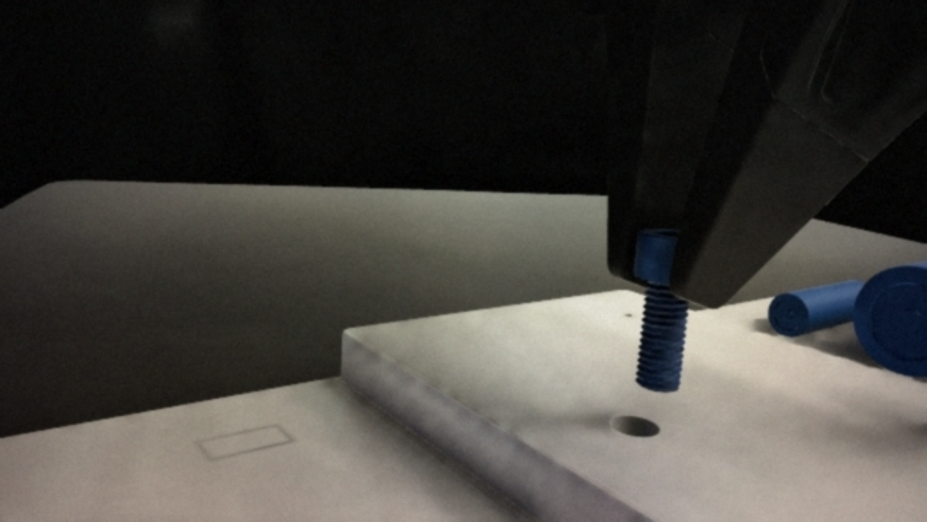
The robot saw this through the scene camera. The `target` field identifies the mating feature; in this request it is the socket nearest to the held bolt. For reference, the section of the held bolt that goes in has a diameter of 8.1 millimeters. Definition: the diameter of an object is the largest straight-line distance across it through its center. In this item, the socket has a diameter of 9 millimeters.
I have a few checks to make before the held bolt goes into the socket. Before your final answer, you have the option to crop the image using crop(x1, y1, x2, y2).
crop(520, 200, 790, 470)
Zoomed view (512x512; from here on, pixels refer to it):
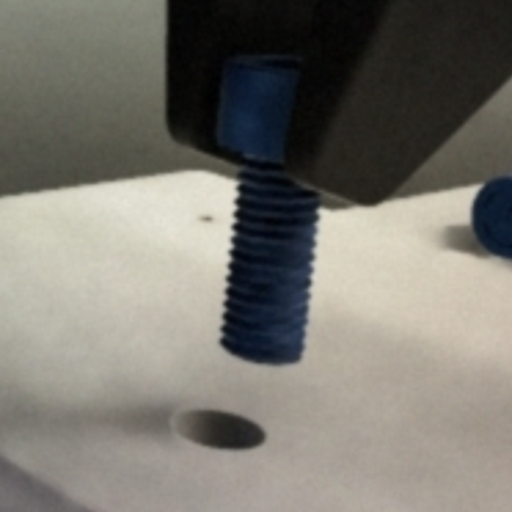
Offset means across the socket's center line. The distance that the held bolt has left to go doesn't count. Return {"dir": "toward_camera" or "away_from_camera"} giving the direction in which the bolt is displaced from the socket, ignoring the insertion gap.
{"dir": "away_from_camera"}
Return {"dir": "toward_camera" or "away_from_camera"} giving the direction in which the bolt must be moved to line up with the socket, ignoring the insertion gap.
{"dir": "toward_camera"}
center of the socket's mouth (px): (217, 428)
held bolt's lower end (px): (260, 351)
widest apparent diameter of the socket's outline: 94 px
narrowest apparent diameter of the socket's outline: 36 px
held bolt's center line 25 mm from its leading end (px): (288, 101)
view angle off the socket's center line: 67°
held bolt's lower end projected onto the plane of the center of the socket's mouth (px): (251, 425)
